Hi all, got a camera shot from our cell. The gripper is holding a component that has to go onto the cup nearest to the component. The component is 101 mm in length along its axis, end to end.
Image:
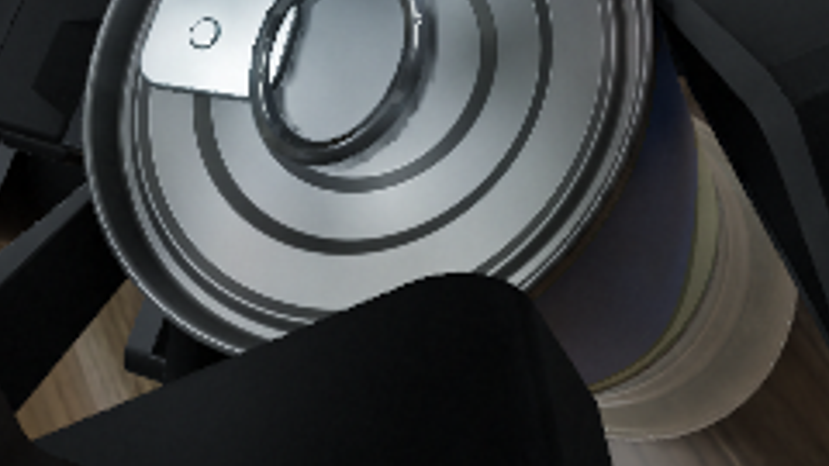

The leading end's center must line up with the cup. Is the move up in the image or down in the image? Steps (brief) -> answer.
Leading end at [556, 223], cup at [574, 234]
Gap along the axis ≈ 6.9 mm
Pushed straight on, it lands at [563, 226]
Its miss has a component of 8.5 px up in the image
Scale that way ≈ 5.03 px/mm
Offset = 8.5 / 5.03 = 1.7 mm
Answer: down

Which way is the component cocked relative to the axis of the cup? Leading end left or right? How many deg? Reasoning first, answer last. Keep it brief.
Leading end at [556, 223]
50 mm back along its center line: [485, 161]
If it were straight, that would be at [492, 187]
The difference has a component of 7.4 px left
At about 6.34 px/mm, that's 7.4 / 6.34 = 1.2 mm
Its back end leans asin(1.2 / 50) = 1° that way, so its leading end points right
Answer: 1° right

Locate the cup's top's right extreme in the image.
[721, 231]

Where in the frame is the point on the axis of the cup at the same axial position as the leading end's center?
[567, 231]
